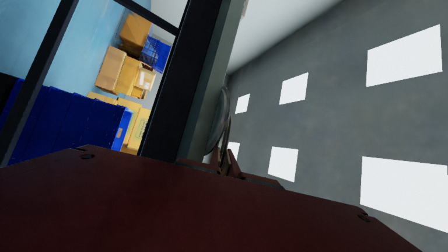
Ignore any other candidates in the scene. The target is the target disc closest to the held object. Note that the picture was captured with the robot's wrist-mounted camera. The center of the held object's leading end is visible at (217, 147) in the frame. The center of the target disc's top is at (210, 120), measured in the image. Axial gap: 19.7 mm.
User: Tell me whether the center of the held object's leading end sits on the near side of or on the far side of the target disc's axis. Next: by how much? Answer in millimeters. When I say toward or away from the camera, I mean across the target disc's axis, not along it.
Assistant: Can't tell exactly from this view: somewhere between 6 mm to the near side and 9 mm to the far side. A closer look or another angle would help.

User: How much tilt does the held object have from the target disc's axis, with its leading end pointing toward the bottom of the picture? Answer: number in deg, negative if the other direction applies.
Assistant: 2

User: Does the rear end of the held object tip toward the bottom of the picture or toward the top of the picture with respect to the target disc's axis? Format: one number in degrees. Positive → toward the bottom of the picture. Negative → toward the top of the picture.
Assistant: -2

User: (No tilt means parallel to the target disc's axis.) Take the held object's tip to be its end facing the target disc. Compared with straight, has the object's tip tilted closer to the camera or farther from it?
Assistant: Farther from the camera.

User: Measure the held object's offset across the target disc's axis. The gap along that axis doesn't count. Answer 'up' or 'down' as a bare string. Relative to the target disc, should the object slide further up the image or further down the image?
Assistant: up
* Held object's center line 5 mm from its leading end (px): (221, 148)
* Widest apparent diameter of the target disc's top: 72 px
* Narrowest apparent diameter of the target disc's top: 28 px
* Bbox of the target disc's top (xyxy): [195, 86, 231, 155]
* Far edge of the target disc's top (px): (199, 119)
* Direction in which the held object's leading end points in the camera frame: [-0.96, -0.25, -0.09]
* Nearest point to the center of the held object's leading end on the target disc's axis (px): (222, 124)
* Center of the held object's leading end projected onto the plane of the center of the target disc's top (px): (204, 144)
